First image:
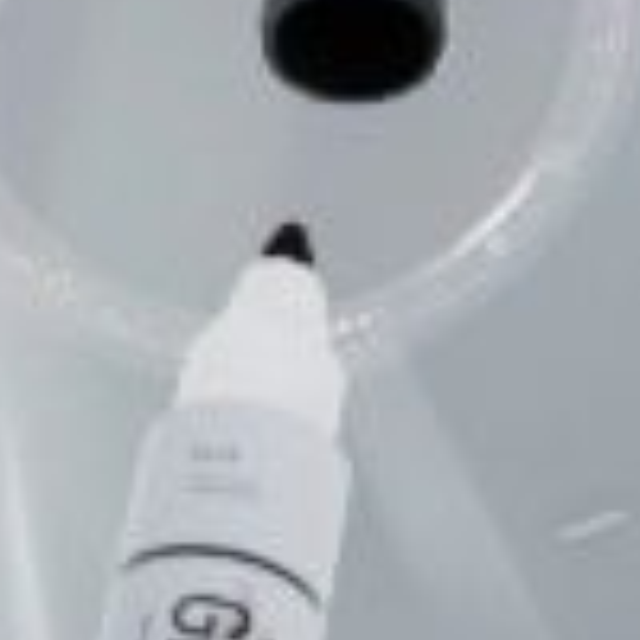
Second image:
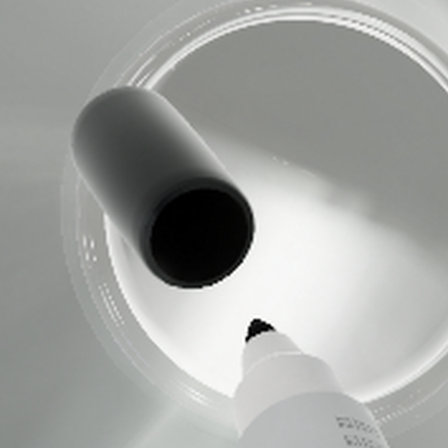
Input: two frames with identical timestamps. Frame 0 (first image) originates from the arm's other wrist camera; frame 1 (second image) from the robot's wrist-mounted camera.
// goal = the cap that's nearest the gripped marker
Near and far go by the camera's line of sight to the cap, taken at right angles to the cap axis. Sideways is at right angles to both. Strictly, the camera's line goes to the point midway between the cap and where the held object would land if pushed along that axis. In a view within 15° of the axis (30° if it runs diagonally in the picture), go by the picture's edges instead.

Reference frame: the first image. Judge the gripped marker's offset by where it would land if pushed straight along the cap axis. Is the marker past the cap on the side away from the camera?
Yes
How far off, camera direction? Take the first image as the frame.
2 mm too far from the camera.
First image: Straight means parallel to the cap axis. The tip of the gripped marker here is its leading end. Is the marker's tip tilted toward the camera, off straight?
No.
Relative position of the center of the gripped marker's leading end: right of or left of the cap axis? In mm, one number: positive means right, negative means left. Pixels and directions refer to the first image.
-4
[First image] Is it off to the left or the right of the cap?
left
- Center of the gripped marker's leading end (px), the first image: (293, 226)
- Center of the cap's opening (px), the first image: (352, 44)
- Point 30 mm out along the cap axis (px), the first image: (339, 351)
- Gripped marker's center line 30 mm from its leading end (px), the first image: (234, 526)
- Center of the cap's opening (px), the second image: (199, 236)
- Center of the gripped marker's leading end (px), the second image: (256, 323)
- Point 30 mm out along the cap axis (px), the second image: (284, 346)
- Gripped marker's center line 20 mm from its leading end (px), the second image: (297, 426)
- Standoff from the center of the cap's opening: 17 mm
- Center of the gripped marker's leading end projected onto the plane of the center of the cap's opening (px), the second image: (212, 265)
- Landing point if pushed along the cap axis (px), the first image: (302, 62)
